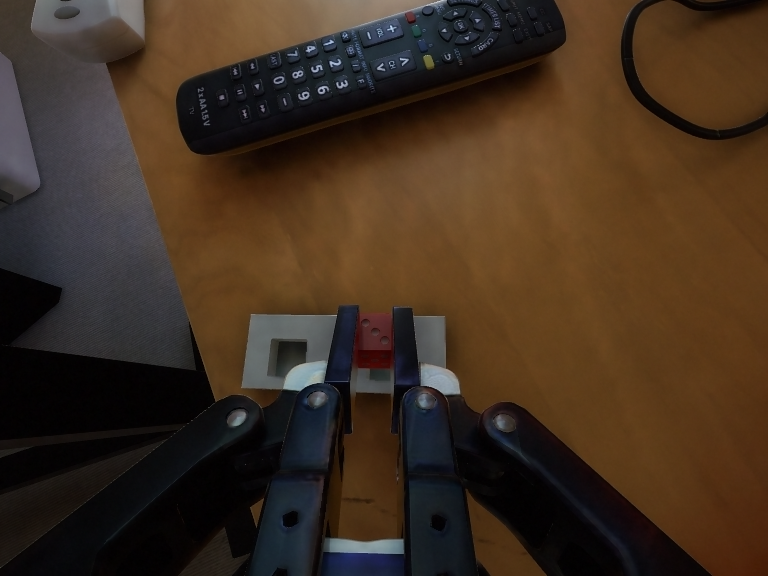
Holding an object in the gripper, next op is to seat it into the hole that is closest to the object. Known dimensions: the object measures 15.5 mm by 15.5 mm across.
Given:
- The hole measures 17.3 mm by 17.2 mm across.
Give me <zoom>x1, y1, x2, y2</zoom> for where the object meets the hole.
<zoom>320, 310, 420, 410</zoom>
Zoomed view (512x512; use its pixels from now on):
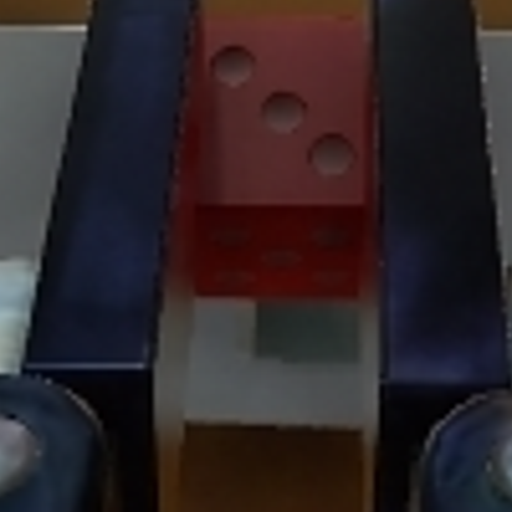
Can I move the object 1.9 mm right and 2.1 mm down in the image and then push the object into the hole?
No. Swing the object's rear end 7° left and 19° down in the image, pivoting on its leading end. Roll it 3° clockwise, as seen from its rear end. Then make that move, and guide it straight in.
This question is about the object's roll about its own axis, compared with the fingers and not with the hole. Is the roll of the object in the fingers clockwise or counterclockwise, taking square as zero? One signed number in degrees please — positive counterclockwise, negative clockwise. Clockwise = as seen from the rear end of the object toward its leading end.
1
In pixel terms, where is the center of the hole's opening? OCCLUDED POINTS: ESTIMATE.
(340, 258)
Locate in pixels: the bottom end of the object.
(284, 206)
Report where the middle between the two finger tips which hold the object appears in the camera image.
(285, 94)
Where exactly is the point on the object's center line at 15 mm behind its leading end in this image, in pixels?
(282, 112)
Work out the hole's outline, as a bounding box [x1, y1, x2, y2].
[235, 154, 443, 366]
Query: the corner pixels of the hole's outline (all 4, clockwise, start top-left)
(244, 154), (443, 158), (439, 366), (235, 359)
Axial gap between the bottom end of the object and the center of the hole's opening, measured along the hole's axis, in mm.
Can't tell exactly when looking along the axis: about 13 to 31 mm. A look from the side would settle it.
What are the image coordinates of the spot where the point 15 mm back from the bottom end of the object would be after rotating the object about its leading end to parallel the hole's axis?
(253, 181)
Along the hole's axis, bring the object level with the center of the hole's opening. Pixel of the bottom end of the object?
(318, 233)
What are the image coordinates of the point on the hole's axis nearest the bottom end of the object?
(309, 234)
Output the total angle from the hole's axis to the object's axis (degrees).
20°
